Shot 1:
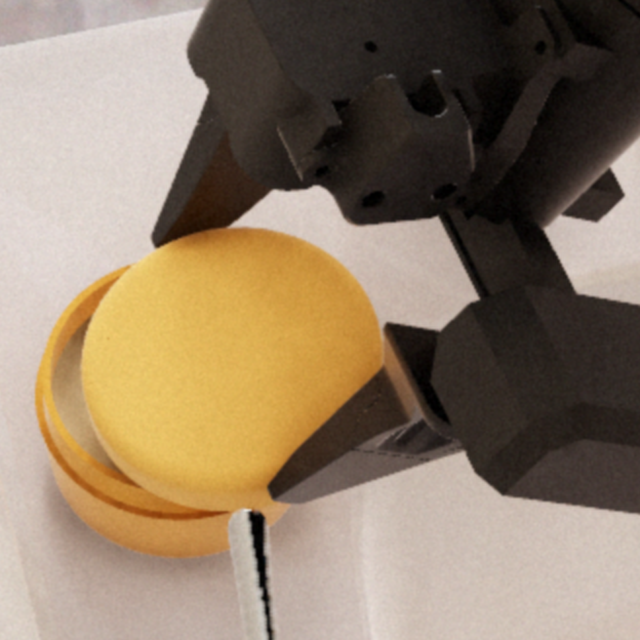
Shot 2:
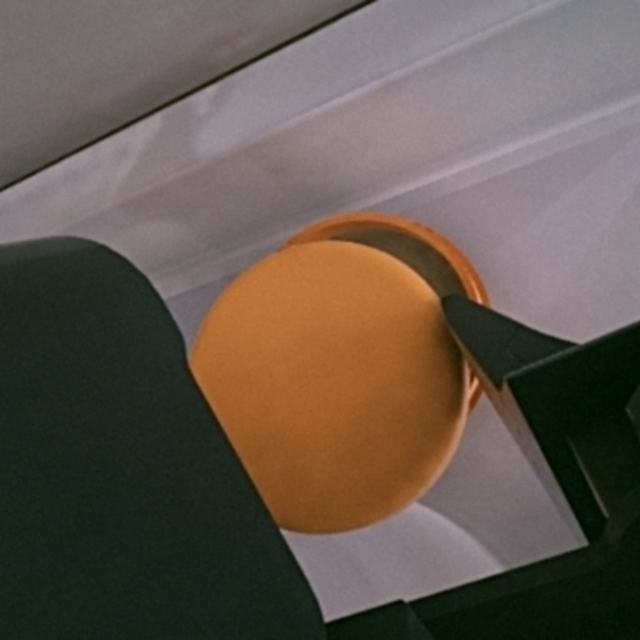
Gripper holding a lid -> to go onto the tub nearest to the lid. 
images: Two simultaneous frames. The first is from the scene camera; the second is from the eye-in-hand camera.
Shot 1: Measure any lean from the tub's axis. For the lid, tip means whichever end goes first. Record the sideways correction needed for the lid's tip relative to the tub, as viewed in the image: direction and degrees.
Left, 7°

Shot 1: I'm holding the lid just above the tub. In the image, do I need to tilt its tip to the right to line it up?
No

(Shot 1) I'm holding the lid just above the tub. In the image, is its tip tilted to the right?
Yes

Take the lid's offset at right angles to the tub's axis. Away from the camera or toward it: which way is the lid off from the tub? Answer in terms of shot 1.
toward

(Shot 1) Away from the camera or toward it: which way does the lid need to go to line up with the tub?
away

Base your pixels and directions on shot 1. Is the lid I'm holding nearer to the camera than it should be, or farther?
It's nearer than it should be.

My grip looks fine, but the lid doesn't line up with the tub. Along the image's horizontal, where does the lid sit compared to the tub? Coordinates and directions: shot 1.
To the right of it.

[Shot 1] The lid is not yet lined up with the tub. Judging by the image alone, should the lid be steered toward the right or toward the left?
Toward the left

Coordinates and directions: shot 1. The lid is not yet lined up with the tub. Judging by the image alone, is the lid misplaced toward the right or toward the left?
Toward the right
